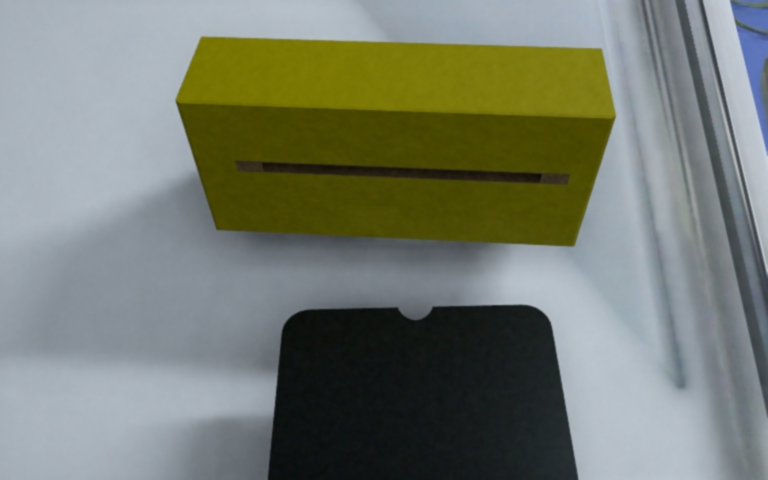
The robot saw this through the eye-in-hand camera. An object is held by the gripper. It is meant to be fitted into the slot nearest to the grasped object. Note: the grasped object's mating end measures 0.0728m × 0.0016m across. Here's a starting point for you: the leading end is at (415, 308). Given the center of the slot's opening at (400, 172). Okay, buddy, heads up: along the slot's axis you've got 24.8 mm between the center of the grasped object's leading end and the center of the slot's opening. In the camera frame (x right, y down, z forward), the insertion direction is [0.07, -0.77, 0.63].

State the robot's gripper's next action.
Swing the object's rear end 5° left and 2° to the near side, pivoting on its leading end. Shift the object 6.5 mm left and 27.6 mm to the near side. Then push it straight in.
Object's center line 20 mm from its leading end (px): (417, 374)
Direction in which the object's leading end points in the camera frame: [-0.01, -0.80, 0.60]
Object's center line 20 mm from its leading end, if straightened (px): (411, 373)
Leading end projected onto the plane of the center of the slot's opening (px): (418, 238)
